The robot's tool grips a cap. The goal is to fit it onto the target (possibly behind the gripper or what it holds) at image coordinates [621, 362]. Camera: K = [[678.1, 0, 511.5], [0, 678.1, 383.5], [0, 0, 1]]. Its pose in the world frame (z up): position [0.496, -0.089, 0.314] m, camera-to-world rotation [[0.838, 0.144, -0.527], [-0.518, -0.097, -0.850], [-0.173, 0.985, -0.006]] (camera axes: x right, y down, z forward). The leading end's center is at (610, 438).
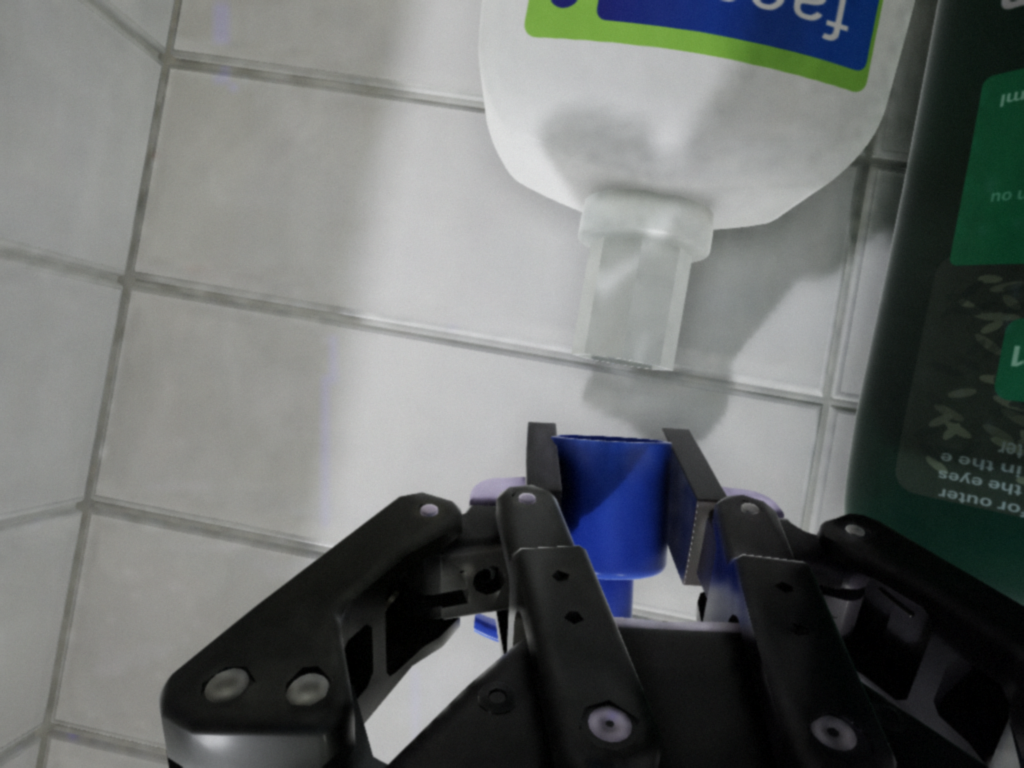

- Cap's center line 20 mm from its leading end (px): (606, 520)
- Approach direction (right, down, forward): [0.17, -0.98, 0.01]
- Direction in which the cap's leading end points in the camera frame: [0.05, -1.00, 0.03]
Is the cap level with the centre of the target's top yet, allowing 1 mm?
No
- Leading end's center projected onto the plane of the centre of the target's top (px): (623, 362)
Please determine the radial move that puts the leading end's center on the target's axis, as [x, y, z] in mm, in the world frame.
[-0.9, -0.7, 0.0]
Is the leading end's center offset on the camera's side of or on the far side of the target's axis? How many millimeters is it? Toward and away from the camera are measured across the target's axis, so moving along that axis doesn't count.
Unclear from this view: probably between 3 mm to the camera's side and 13 mm to the far side. A closer look or another angle would help.
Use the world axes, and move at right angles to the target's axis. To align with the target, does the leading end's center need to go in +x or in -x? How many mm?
1 mm -x
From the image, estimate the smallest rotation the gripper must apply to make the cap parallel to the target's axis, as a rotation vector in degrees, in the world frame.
[-3, -7, 0]
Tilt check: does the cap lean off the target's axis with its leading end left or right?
Left
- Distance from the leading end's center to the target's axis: 1 mm
